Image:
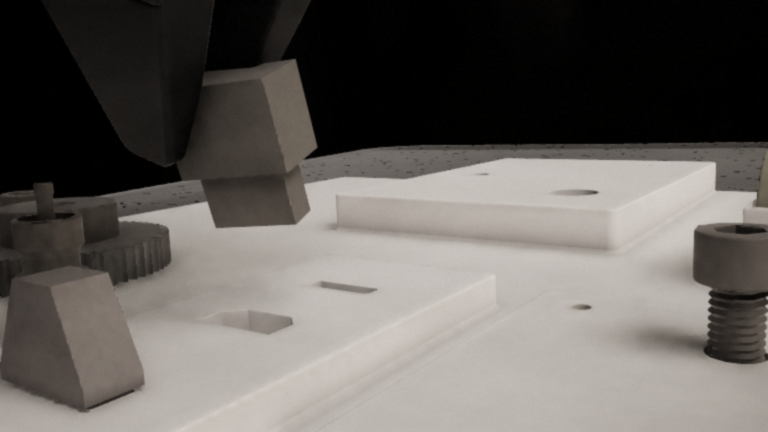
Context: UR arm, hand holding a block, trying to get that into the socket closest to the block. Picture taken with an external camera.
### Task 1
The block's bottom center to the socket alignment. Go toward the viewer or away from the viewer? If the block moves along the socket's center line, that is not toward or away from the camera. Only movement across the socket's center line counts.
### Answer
Away

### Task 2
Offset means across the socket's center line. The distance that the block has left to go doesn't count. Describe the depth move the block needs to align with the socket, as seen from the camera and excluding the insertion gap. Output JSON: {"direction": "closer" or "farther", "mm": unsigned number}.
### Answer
{"direction": "farther", "mm": 5}

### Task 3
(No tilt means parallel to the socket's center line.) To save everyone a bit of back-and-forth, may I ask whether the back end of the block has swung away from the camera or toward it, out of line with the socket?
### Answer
Toward

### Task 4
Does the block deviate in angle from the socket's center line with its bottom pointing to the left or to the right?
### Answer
Right

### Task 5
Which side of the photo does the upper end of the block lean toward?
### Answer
The left.
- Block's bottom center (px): [265, 216]
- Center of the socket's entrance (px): [248, 319]
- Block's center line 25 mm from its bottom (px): [226, 81]
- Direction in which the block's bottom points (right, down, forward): [0.20, 0.90, 0.38]
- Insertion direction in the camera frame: [0.04, 0.99, 0.16]
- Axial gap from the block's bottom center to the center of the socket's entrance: 20 mm
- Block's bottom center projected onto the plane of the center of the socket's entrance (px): [272, 324]
